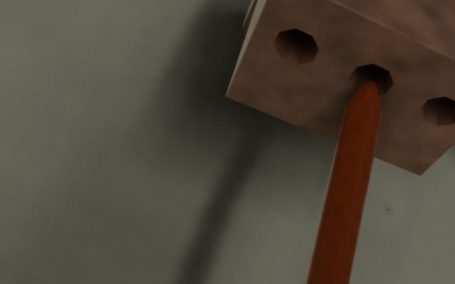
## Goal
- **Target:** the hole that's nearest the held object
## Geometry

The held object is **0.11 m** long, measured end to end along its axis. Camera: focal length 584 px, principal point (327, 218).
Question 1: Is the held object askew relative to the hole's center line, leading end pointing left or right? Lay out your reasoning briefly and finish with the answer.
Leading end at (369, 84)
30 mm back along its center line: (339, 222)
If it were straight, that would be at (348, 215)
The difference has a component of 7.9 px left
At about 6.01 px/mm, that's 7.9 / 6.01 = 1.3 mm
Its back end leans asin(1.3 / 30) = 2° that way, so its leading end points right
Answer: right
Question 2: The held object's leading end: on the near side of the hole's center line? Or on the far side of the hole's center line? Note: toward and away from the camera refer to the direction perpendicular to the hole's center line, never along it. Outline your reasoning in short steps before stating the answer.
Leading end at (369, 84), hole at (371, 80)
Gap along the axis ≈ 0.4 mm
Pushed straight in, it lands at (369, 83)
Its miss has a component of 2.6 px to the far side
Scale that way ≈ 3.84 px/mm
Offset = 2.6 / 3.84 = 0.7 mm
Answer: far side
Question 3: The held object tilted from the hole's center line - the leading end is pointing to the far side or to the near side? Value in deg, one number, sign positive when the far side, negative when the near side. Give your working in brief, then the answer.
If it were straight, the held object would be seen about 45° from end-on
It's seen about 50° from end-on
Its back end leans 50 - 45 = 5° to the far side, so its leading end points to the near side
Answer: -5
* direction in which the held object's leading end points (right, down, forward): [0.20, -0.88, 0.44]
